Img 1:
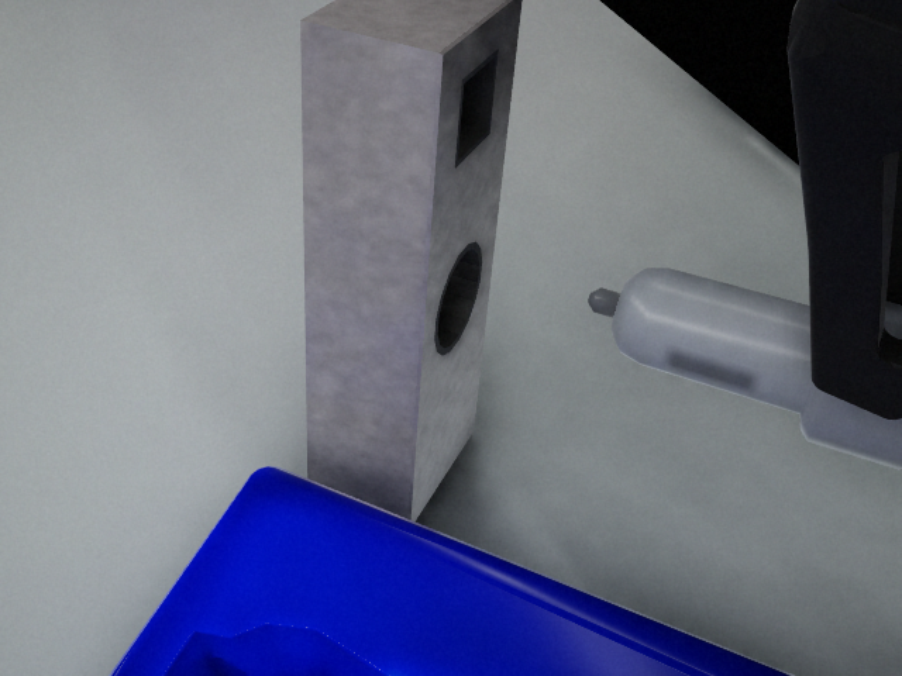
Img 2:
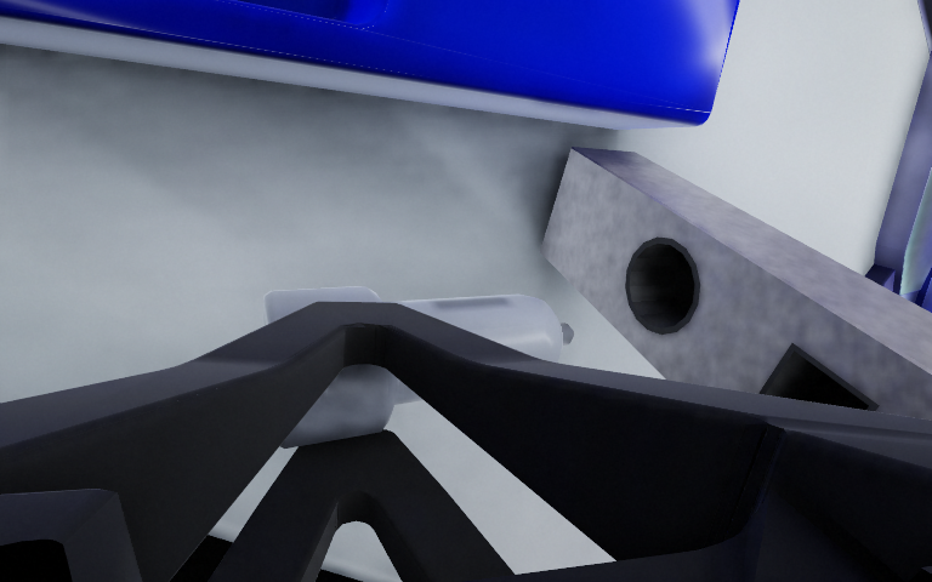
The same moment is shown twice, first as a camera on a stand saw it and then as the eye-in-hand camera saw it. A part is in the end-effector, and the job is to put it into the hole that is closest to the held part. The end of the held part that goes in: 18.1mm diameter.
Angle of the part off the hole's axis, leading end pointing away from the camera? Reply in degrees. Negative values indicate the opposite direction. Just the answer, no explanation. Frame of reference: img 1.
0
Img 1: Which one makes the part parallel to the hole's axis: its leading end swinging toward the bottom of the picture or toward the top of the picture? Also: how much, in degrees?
0°
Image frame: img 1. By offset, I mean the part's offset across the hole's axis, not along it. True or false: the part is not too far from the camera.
False
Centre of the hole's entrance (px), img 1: [459, 299]
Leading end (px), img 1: [589, 297]
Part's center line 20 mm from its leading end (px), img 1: [695, 328]
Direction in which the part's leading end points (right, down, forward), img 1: [-0.92, -0.29, 0.28]
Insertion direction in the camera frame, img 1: [-0.91, -0.29, 0.28]
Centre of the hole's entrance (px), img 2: [659, 285]
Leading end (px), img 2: [571, 333]
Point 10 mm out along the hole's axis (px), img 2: [625, 287]
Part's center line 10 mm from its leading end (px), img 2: [531, 337]
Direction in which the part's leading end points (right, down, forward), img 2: [0.91, -0.05, 0.42]
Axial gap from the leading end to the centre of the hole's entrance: 22.2 mm
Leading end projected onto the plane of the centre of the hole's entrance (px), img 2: [649, 325]
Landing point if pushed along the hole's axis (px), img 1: [479, 265]
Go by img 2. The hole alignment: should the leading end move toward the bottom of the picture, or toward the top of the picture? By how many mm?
8.9 mm up
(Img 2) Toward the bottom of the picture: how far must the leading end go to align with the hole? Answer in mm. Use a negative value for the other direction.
-8.9
